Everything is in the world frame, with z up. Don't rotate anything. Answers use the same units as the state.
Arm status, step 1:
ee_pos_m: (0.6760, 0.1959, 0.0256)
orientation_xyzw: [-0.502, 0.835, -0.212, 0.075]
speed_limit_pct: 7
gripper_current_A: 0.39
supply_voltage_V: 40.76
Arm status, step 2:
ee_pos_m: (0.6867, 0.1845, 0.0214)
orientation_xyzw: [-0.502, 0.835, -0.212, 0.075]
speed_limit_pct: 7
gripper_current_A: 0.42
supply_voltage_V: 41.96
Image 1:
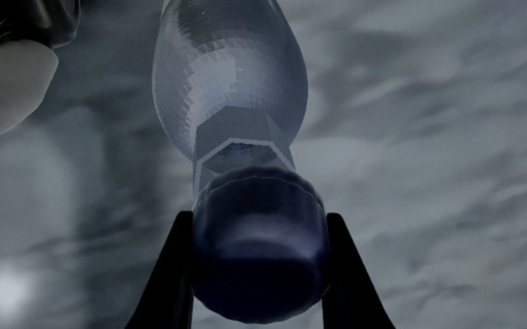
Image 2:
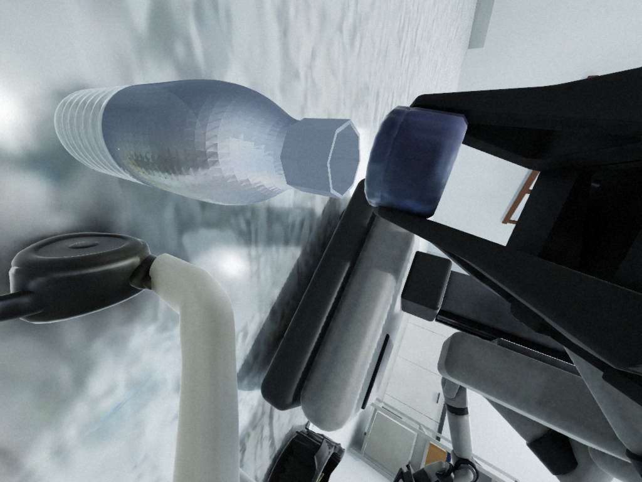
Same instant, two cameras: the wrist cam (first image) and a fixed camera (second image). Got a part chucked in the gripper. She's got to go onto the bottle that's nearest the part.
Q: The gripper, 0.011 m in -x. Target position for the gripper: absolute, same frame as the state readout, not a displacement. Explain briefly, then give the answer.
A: Now at (0.6867, 0.1845, 0.0214)
Move by (-0.0110, 0.0000, 0.0000)
x: 0.6867 - 0.0110 = 0.6757
y: 0.1845 + 0.0000 = 0.1845
z: 0.0214 + 0.0000 = 0.0214
Final answer: (0.6757, 0.1845, 0.0214)
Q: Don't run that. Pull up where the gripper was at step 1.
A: (0.6760, 0.1959, 0.0256)
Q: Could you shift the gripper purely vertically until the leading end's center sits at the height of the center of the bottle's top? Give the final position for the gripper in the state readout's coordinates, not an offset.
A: (0.6867, 0.1845, 0.0089)
